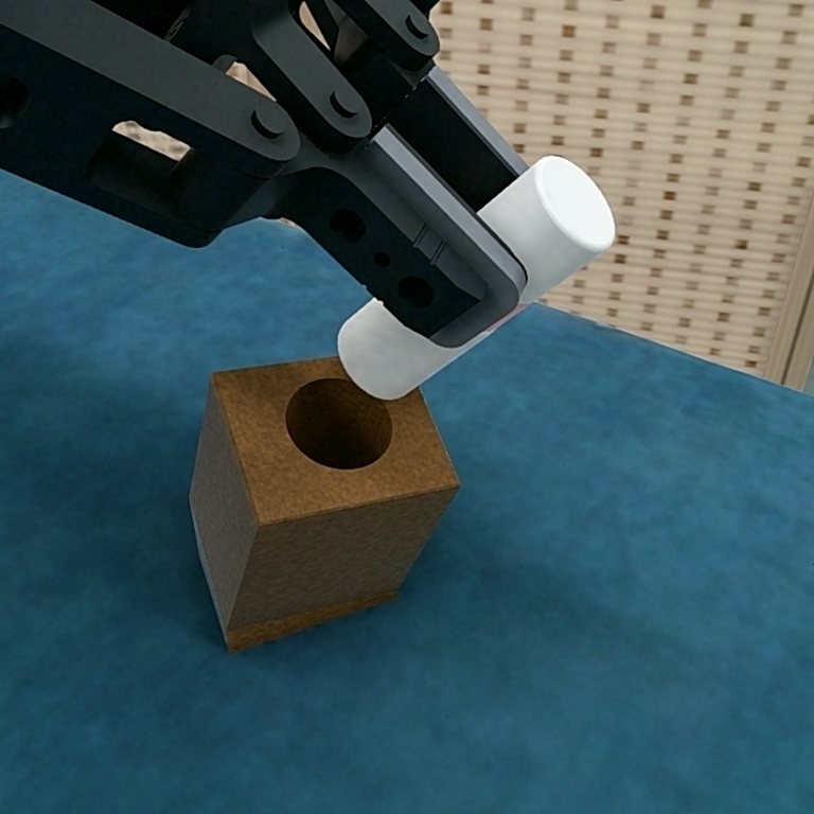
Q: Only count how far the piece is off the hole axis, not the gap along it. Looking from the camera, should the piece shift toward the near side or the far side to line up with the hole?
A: Near side

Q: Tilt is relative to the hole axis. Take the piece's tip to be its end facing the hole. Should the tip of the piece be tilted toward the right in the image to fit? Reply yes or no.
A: yes

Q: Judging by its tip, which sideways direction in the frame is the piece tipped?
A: Left

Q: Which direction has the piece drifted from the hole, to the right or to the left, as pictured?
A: It has drifted to the right.

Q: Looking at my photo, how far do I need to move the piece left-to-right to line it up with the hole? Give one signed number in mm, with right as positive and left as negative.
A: -2 mm
